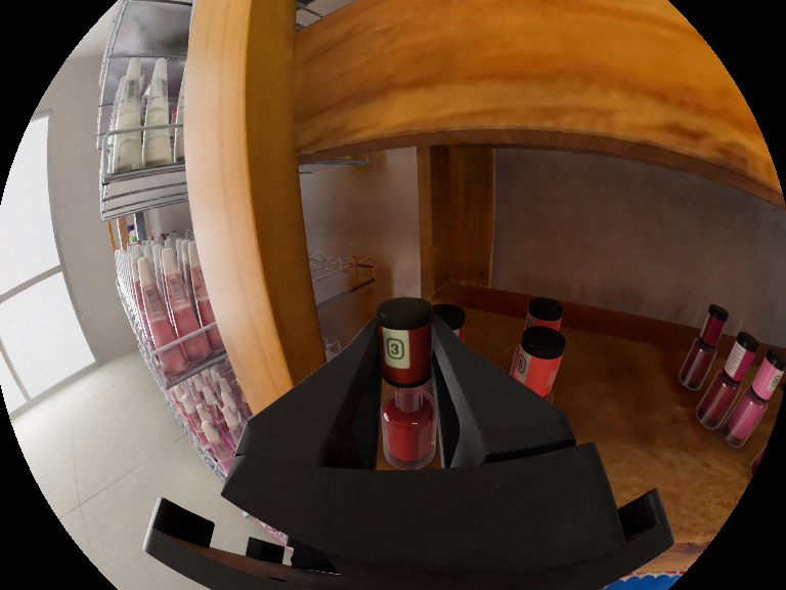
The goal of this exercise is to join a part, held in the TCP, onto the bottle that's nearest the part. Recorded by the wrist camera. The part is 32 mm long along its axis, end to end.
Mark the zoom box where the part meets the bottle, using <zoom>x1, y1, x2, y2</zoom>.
<zoom>310, 270, 480, 440</zoom>
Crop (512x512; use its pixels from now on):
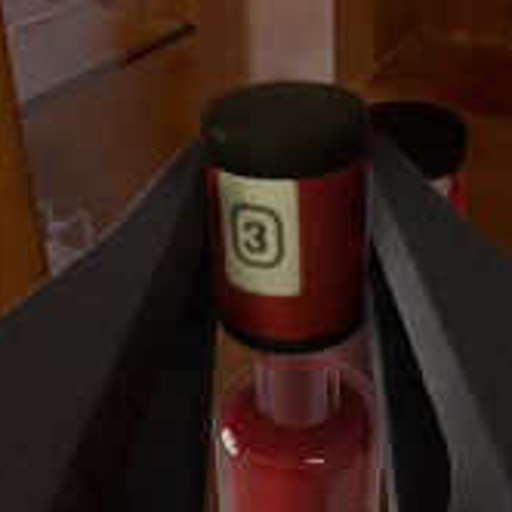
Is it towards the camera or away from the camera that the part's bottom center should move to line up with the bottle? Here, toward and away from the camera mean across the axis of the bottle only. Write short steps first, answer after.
Bottom at [293, 310], bottle at [297, 346]
Gap along the axis ≈ 8.7 mm
Pushed straight on, it lands at [293, 354]
Its miss has a component of 7.6 px towards the camera
Scale that way ≈ 4.32 px/mm
Offset = 7.6 / 4.32 = 1.8 mm
Answer: away
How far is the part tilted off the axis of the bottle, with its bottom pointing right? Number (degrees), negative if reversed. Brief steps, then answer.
Bottom at [293, 310]
30 mm back along its center line: [284, 118]
If it were straight, that would be at [288, 125]
The difference has a component of 4.0 px left
At about 7.78 px/mm, that's 4.0 / 7.78 = 0.5 mm
Its rear end leans asin(0.5 / 30) = 1° that way, so its bottom points right
Answer: 1
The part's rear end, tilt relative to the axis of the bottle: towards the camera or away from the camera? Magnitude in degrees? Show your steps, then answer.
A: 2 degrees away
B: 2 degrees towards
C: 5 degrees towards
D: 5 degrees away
Bottom at [293, 310]
30 mm back along its center line: [284, 118]
If it were straight, that would be at [288, 125]
The difference has a component of 8.3 px away from the camera
At about 3.44 px/mm, that's 8.3 / 3.44 = 2.4 mm
Its rear end leans asin(2.4 / 30) = 5° that way, so its bottom points towards the camera
Answer: D
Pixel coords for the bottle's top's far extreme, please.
[297, 319]
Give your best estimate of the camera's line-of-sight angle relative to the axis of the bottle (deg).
48 degrees
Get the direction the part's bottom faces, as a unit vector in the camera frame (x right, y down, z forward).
[0.06, 0.95, 0.31]
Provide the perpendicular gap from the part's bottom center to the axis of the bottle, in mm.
1.8 mm
